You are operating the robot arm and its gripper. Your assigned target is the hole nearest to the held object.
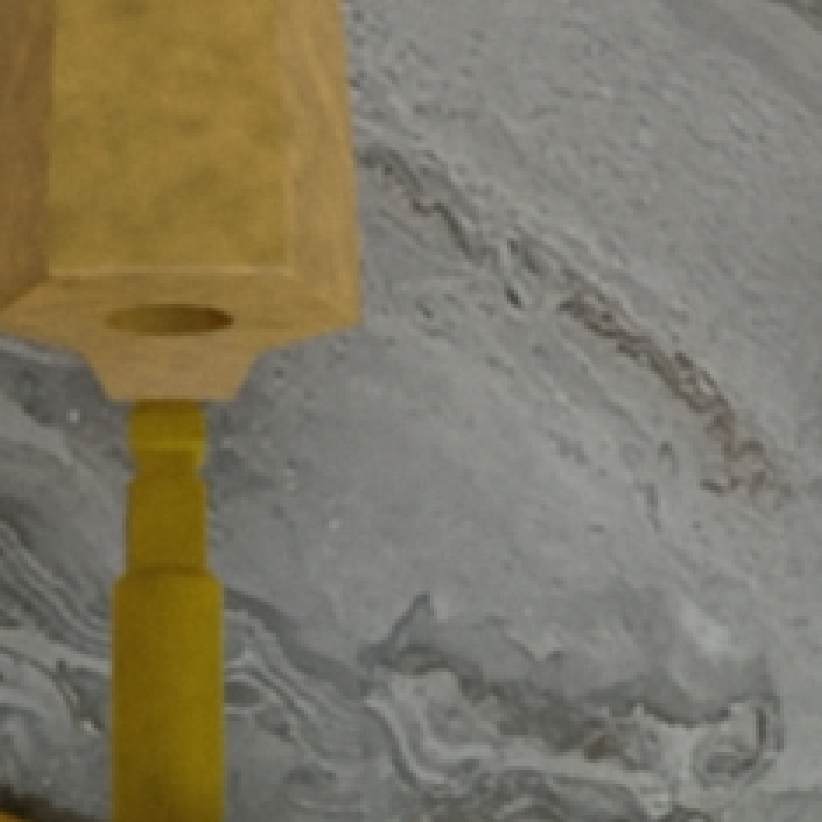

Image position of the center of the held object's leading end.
(166,408)
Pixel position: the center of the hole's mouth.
(169,321)
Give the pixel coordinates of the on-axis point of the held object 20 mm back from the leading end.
(167,576)
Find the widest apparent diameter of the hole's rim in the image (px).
132
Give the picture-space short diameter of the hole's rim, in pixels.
31
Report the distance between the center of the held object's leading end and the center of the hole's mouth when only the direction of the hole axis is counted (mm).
10
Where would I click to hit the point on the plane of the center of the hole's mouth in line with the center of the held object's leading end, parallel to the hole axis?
(166,327)
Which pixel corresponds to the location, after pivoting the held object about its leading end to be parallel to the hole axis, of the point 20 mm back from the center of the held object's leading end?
(168,581)
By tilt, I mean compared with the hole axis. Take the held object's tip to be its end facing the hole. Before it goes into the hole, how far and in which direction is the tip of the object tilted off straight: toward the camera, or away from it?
16° away from the camera
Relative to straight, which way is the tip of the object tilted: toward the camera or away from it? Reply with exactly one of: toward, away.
away
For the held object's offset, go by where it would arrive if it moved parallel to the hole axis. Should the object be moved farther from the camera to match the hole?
No
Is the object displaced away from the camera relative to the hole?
Yes
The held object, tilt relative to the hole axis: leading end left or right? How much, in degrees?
0°
